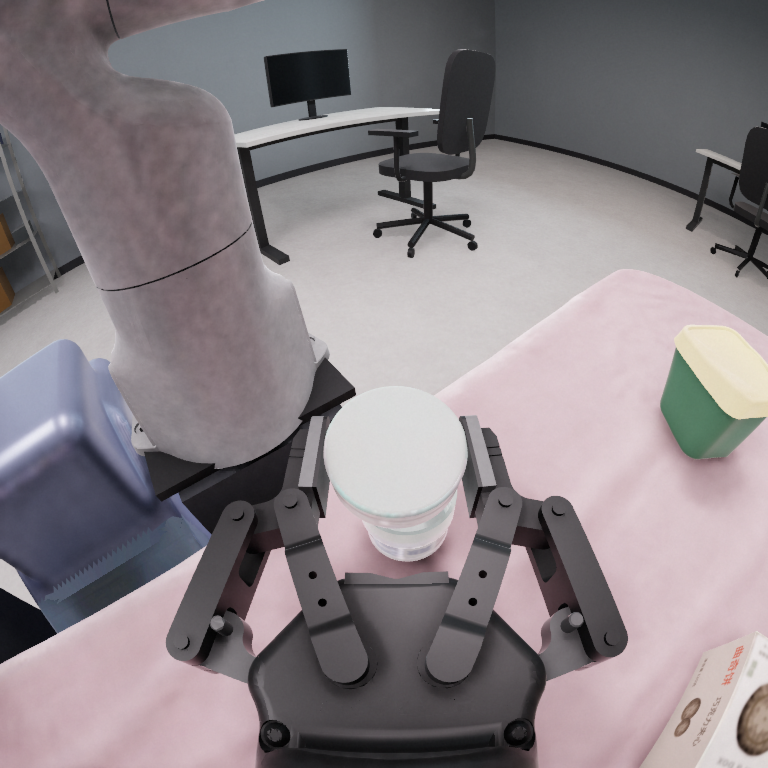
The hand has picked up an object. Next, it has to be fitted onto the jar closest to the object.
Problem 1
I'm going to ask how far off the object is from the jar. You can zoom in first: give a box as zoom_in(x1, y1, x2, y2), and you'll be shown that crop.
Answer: zoom_in(260, 360, 510, 610)
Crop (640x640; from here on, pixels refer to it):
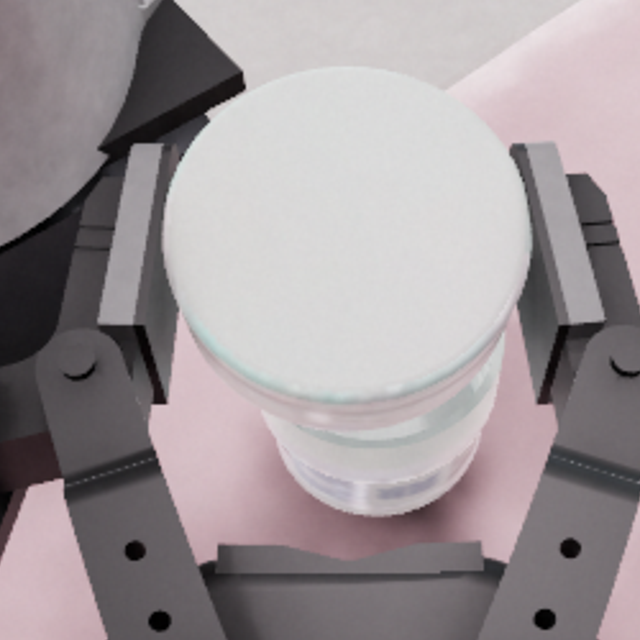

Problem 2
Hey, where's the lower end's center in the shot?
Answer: x=346, y=268

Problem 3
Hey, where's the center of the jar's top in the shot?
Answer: x=375, y=330

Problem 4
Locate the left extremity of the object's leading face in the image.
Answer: x=179, y=272

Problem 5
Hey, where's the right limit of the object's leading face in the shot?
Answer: x=512, y=261

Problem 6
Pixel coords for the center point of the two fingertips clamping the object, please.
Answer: x=346, y=192

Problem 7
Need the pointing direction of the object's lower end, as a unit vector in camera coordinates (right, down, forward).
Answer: [0.02, 0.56, 0.83]

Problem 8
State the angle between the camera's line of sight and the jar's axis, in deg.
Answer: 30°

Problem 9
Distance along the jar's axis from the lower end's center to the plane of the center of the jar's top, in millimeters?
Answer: 32.8 mm

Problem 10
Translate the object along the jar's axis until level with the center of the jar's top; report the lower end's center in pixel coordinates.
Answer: x=353, y=363

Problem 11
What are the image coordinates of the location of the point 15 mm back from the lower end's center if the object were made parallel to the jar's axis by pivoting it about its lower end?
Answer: x=343, y=214

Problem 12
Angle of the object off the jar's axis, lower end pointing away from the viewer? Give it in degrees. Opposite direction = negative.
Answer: 12

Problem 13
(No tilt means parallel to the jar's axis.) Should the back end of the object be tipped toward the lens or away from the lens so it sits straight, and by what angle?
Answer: Away from the lens, 12°

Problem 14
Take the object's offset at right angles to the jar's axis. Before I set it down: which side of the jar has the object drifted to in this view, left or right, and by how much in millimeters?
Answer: Left, 4.5 millimeters

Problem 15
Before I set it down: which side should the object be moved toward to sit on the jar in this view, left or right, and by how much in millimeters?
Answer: Right, 4.5 millimeters

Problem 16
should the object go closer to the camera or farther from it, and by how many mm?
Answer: farther from the camera, 7.1 mm

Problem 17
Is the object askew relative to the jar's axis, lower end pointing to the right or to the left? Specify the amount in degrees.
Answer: left, 2°
